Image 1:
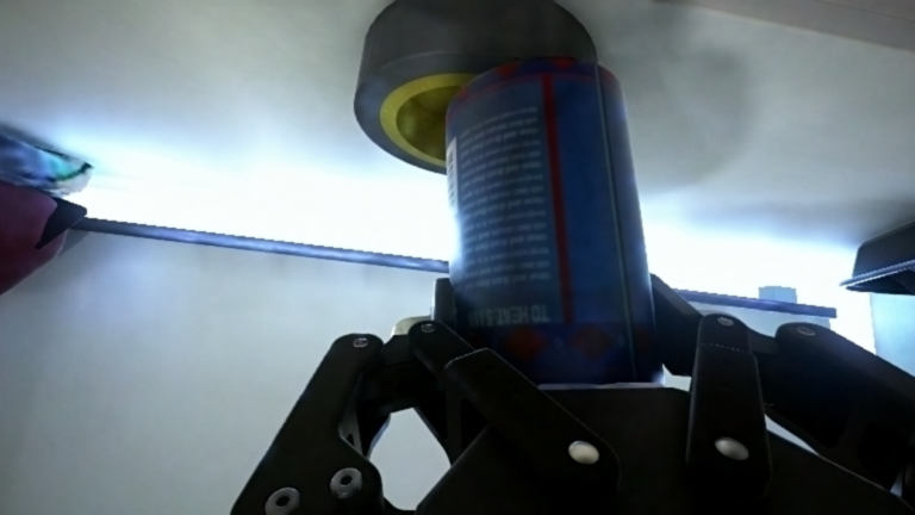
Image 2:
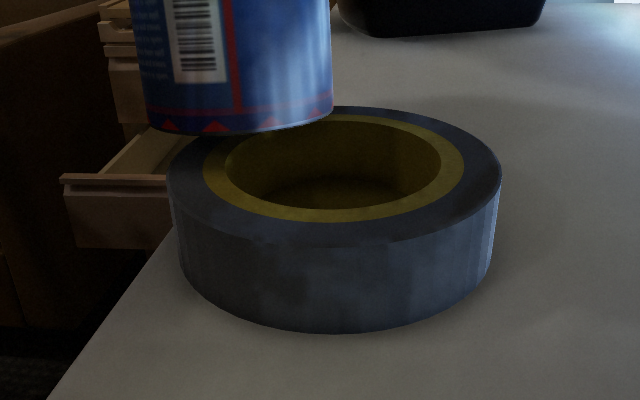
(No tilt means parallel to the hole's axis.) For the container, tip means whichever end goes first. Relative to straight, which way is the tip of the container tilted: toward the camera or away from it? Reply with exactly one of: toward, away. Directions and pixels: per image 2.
toward
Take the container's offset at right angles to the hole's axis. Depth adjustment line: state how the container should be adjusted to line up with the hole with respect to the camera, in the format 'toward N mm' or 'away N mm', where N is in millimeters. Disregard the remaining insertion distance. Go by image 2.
toward 27.5 mm
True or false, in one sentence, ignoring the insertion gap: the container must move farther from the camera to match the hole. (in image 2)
False, it must not move farther from the camera.
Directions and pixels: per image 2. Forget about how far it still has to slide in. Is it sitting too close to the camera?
No
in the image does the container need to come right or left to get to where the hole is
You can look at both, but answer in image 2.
right
